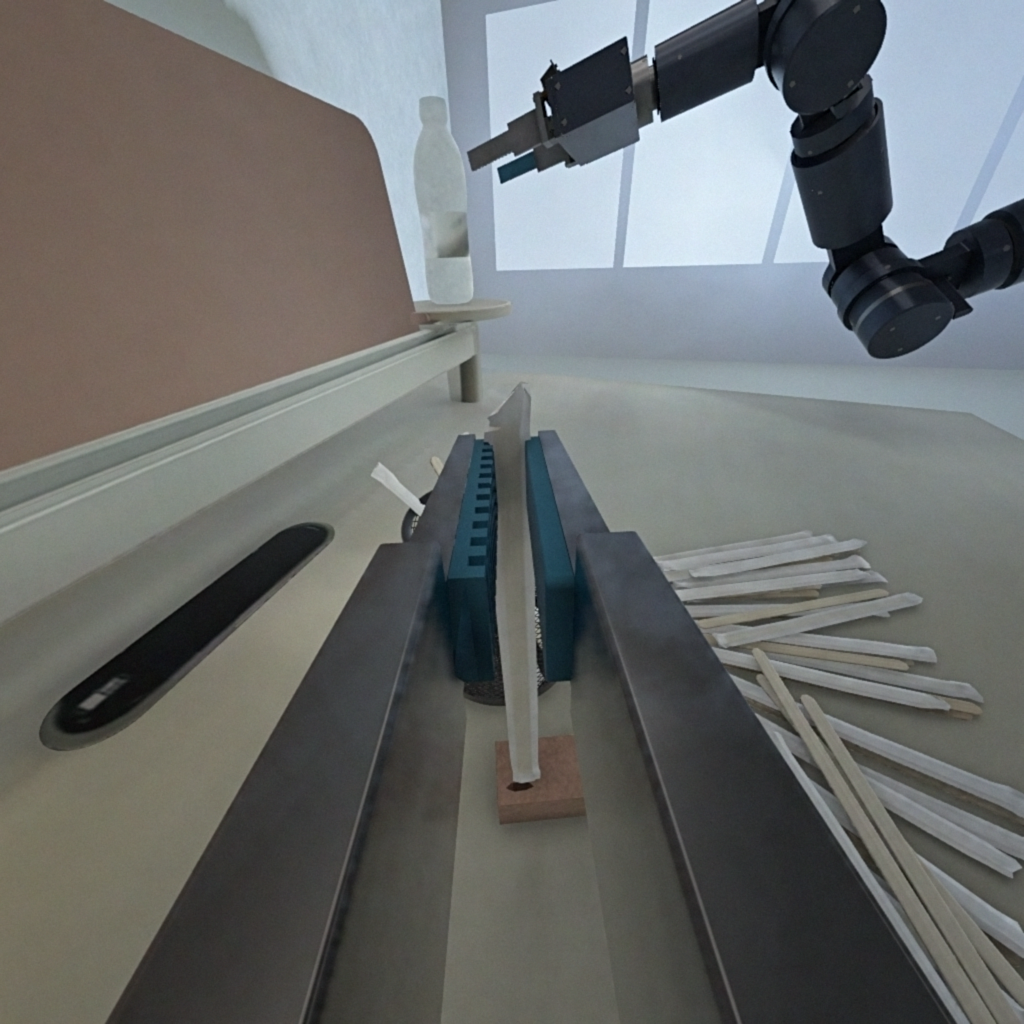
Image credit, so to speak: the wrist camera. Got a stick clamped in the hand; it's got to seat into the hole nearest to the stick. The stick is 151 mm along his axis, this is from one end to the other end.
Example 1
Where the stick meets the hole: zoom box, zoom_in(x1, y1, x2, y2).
zoom_in(440, 710, 580, 850)
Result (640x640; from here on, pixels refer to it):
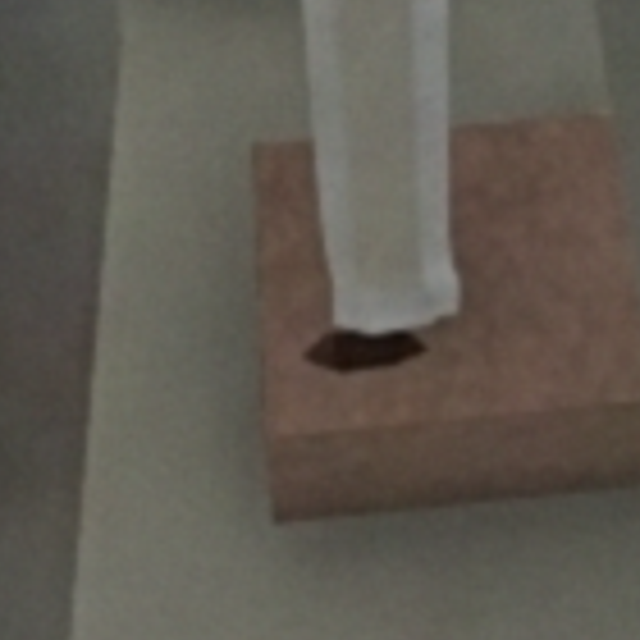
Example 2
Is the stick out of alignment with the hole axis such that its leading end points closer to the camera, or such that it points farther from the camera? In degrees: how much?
0°
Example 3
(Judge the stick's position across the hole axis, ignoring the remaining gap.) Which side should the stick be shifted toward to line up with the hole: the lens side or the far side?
the far side
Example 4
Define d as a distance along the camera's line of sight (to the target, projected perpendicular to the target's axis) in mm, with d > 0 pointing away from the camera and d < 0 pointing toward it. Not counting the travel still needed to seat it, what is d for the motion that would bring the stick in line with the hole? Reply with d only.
5.3
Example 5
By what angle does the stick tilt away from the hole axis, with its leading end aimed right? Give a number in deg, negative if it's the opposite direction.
1
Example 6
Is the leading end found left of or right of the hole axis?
Right
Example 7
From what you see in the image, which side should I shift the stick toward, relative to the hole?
The left
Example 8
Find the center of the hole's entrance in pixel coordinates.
[366, 348]
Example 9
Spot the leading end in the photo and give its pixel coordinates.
[395, 316]
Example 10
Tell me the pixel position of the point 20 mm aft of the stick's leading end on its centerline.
[388, 192]
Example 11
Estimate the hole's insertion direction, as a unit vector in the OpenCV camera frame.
[0.03, 0.85, 0.53]
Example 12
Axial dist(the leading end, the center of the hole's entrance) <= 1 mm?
No
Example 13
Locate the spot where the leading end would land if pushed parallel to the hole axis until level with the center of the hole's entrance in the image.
[397, 413]
